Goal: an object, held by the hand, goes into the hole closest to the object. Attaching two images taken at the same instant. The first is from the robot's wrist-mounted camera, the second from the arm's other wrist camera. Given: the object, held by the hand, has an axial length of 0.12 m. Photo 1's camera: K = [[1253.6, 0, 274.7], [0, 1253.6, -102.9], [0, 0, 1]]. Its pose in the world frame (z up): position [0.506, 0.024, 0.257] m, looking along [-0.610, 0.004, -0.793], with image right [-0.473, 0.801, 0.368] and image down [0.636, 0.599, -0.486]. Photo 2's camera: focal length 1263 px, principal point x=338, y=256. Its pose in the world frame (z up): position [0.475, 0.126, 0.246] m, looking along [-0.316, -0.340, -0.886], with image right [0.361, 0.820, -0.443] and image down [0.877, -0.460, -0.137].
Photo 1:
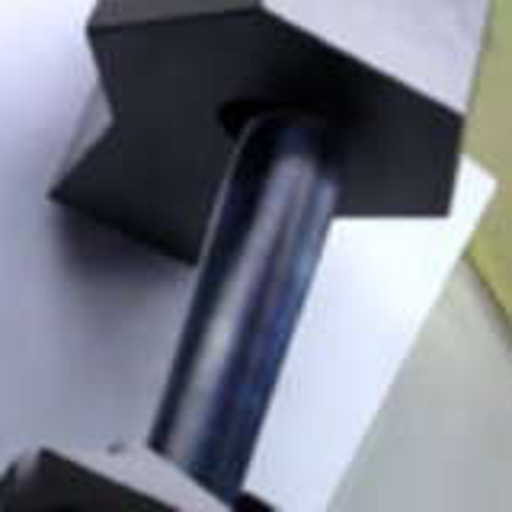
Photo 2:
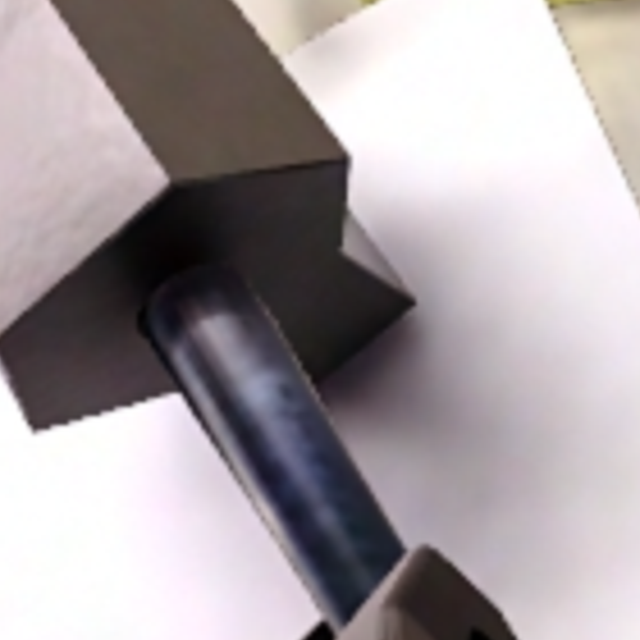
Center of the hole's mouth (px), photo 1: x=272, y=129
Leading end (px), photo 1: x=300, y=133
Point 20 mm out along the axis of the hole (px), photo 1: x=231, y=256
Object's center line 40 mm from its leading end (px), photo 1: x=209, y=411
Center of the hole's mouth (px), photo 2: x=188, y=301
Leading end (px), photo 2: x=186, y=291
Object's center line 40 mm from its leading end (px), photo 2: x=339, y=538
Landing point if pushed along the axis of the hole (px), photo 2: x=182, y=284
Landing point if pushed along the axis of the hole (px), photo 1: x=302, y=125

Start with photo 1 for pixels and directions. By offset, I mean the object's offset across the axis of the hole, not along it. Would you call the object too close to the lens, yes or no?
Yes

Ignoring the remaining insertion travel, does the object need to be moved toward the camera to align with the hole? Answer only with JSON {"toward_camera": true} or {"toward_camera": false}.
{"toward_camera": false}

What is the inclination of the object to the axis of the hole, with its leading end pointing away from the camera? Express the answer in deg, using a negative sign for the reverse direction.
0

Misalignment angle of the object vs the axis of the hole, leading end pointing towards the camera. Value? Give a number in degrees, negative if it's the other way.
0

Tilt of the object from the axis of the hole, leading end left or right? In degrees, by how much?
Right, 1°

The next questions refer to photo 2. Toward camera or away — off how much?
5.8 mm toward the camera.

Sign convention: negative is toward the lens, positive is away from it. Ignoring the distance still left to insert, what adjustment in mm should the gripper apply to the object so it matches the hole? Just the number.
5.8
